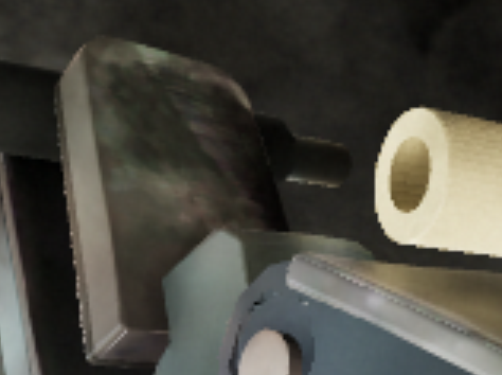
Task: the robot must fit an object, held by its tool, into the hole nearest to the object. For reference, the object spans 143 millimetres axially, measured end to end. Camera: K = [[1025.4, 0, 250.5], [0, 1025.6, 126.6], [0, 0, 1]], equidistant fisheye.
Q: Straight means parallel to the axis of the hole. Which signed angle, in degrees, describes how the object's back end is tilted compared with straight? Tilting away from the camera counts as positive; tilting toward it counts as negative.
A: -17°

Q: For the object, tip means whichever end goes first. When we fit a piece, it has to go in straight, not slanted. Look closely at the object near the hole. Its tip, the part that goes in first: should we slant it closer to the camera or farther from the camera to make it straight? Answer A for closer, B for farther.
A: A

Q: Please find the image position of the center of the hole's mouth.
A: (409, 174)

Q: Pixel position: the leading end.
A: (336, 164)

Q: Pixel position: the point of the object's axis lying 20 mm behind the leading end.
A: (224, 145)

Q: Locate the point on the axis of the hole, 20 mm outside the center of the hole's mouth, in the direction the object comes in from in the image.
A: (285, 153)

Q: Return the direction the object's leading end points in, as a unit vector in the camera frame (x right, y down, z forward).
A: [0.76, 0.15, 0.63]

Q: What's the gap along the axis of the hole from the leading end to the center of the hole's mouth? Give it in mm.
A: 12.3 mm

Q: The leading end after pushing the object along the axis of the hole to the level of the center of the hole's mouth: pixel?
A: (410, 177)

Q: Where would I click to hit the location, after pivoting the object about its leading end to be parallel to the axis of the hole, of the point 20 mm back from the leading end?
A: (202, 141)
